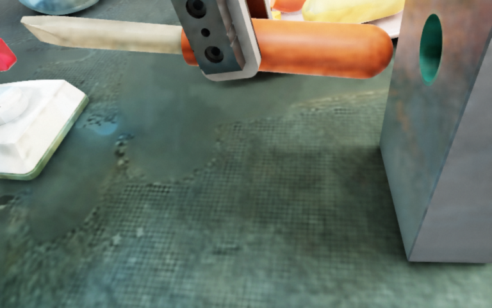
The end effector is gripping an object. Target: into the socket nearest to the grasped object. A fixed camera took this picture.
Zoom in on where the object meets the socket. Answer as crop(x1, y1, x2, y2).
crop(212, 0, 492, 280)
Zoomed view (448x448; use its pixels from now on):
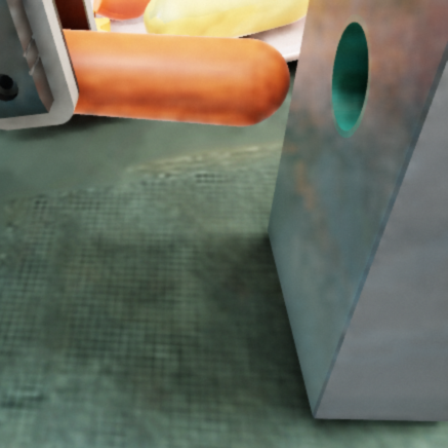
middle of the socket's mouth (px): (348, 77)
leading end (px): (289, 86)
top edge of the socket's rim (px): (352, 22)
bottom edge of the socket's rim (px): (345, 130)
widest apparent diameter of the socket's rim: 109 px
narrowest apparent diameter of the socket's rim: 35 px
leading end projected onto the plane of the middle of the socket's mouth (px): (346, 83)
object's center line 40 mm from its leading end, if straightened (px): (109, 97)
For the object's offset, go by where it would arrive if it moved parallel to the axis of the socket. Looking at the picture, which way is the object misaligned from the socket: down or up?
Down
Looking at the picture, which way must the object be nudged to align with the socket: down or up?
Up
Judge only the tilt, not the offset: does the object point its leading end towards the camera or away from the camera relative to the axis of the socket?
towards
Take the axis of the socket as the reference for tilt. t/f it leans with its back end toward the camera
false
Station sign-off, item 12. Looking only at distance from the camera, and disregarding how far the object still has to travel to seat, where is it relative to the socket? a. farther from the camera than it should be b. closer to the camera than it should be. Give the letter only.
a
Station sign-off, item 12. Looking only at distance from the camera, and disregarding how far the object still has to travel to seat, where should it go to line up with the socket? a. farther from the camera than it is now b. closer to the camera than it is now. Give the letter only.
b
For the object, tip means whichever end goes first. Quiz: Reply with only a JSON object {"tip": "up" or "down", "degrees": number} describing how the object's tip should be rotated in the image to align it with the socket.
{"tip": "up", "degrees": 7.4}
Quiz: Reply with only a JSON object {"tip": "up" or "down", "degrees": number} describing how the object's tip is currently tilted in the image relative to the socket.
{"tip": "down", "degrees": 7.4}
